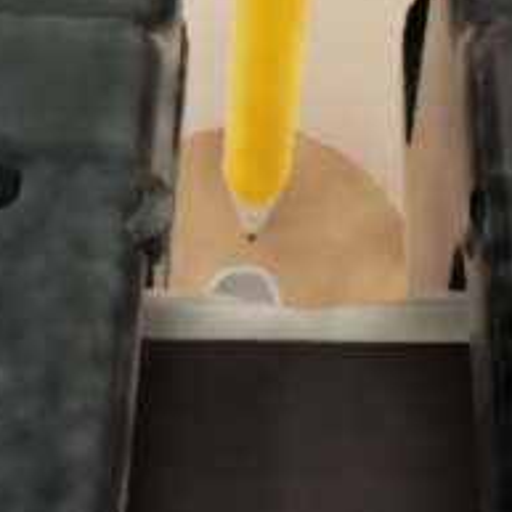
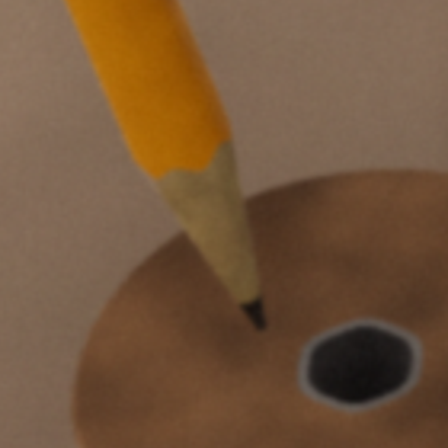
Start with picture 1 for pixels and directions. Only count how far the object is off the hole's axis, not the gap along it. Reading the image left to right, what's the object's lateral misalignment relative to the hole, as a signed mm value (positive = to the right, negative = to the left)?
+0.8 mm
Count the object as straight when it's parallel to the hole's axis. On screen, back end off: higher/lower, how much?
Higher, 11°
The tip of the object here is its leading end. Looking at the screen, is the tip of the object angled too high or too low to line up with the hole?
Too low
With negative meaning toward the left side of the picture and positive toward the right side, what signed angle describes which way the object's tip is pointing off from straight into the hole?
-3°
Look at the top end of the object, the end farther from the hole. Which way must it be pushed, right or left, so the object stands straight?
Left
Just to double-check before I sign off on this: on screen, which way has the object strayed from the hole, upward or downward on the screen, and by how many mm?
Upward, 7.0 mm
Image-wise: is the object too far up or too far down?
Too far up
